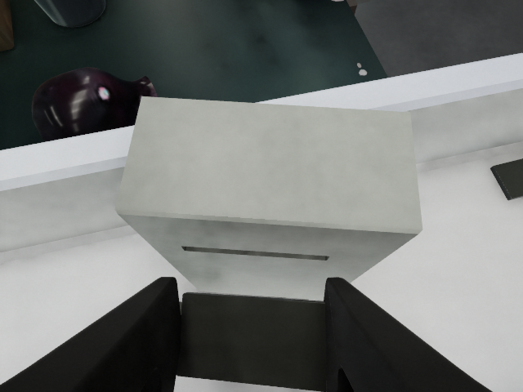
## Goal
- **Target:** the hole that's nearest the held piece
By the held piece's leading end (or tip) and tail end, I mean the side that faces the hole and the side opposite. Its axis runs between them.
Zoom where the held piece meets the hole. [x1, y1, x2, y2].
[130, 112, 410, 392]
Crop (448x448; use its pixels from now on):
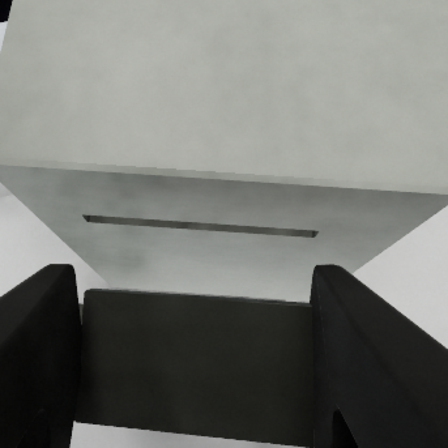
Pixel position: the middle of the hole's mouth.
(200,226)
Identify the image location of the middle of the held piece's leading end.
(198,296)
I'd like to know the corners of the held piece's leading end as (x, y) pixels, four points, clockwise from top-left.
(83,289), (91,287), (317,303), (317,305)
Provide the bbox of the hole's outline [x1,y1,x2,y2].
[81, 214, 319, 237]
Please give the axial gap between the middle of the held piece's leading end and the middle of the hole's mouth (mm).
8.5 mm
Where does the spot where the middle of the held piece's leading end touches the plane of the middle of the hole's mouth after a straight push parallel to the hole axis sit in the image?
(203,226)
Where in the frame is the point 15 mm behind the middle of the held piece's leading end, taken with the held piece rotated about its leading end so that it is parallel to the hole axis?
(188,436)
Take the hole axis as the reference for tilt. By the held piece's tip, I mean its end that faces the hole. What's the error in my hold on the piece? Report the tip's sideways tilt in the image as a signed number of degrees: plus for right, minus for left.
-2°
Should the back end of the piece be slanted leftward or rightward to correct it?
It should be slanted leftward.
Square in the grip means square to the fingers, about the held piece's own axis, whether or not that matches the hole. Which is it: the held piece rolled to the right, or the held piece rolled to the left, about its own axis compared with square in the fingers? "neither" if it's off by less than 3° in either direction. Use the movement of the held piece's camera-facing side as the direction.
left
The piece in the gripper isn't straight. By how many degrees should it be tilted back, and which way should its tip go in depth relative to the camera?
13°, tip away from the camera
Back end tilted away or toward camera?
away
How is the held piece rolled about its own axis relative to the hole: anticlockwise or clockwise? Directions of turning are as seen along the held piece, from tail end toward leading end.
anticlockwise
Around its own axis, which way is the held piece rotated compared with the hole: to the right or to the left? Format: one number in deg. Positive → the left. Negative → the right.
9
